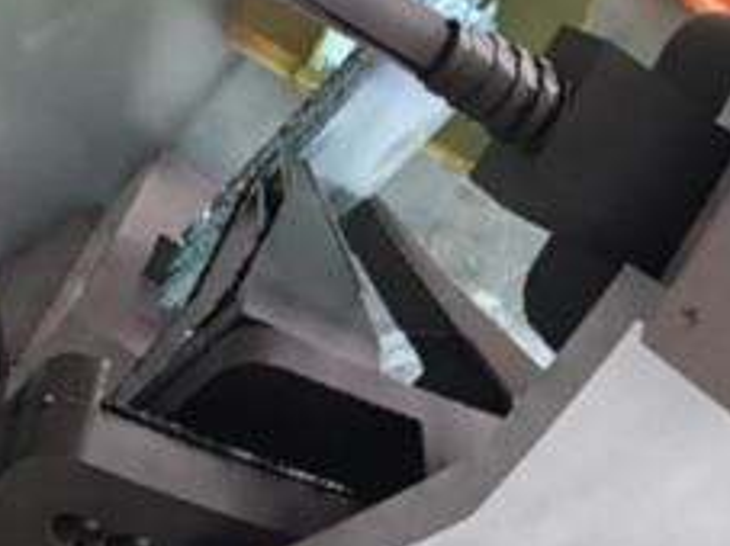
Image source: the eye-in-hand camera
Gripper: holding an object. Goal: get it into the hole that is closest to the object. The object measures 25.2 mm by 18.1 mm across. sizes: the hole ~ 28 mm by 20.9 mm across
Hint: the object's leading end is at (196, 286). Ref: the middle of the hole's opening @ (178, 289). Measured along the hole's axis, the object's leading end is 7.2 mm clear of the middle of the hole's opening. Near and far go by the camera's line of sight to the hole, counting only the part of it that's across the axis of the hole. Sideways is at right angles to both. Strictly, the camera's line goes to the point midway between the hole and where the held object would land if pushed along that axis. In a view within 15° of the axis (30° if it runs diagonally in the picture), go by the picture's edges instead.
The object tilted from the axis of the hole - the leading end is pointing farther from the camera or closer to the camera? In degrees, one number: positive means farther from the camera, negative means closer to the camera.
+1.4
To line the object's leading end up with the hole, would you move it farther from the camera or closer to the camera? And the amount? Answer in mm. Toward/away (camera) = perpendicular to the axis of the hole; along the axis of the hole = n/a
farther, 2 mm
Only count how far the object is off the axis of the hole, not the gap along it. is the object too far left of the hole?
no
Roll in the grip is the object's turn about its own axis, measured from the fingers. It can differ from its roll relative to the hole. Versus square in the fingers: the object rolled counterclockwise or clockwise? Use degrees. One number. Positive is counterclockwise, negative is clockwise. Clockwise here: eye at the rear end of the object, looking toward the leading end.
-8.0
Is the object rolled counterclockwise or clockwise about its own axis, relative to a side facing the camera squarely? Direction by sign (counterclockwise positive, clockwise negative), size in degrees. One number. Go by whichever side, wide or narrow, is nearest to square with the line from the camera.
+18.3
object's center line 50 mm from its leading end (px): (316, 164)
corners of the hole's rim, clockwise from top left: (160, 232), (226, 276), (198, 350), (125, 303)
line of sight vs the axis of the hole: 46.1°
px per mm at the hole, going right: 4.0
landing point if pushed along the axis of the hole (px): (181, 300)
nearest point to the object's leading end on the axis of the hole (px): (193, 274)
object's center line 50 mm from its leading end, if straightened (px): (320, 164)
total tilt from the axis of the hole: 1.6°
